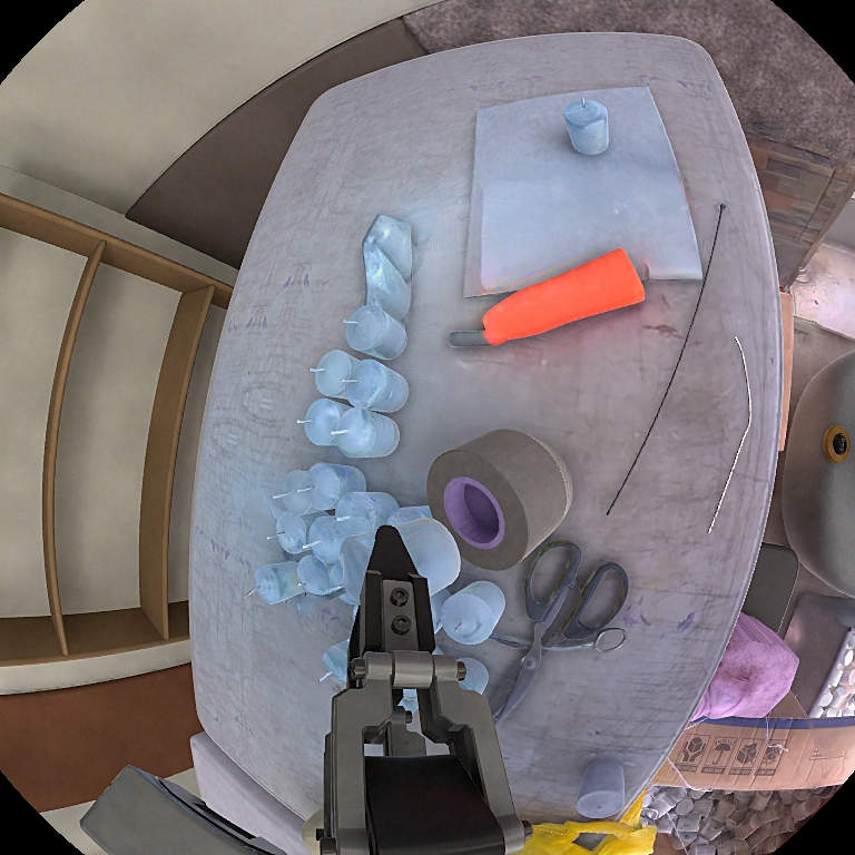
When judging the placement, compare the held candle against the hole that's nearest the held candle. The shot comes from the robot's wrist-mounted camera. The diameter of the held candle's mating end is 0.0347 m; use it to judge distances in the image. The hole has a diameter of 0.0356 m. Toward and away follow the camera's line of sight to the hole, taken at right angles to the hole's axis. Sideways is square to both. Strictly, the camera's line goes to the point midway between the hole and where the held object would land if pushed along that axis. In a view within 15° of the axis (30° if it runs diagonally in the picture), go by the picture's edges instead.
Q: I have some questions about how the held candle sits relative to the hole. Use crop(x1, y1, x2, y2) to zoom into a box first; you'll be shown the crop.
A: crop(270, 450, 620, 800)
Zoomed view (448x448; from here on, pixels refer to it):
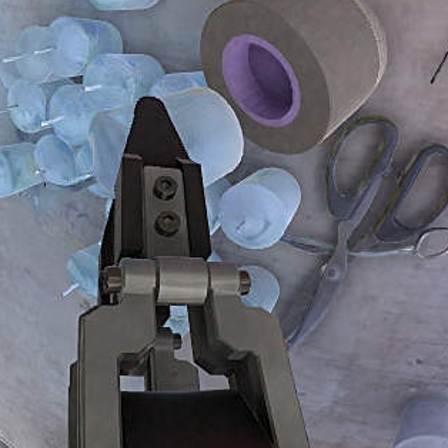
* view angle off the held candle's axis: 54°
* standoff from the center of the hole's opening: 34.8 mm
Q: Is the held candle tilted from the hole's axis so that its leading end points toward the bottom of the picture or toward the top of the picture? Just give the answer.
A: down
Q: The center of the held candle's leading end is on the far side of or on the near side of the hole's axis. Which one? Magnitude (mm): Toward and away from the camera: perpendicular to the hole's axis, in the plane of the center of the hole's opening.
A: 6.3 mm to the near side
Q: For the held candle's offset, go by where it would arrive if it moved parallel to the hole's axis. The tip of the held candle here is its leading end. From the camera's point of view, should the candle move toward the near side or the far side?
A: Toward the far side.
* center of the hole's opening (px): [258, 82]
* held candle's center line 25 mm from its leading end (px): [156, 152]
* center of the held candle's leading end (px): [213, 128]
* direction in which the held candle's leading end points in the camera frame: [0.76, -0.13, 0.64]
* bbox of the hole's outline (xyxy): [227, 42, 292, 120]
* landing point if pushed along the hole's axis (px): [274, 87]
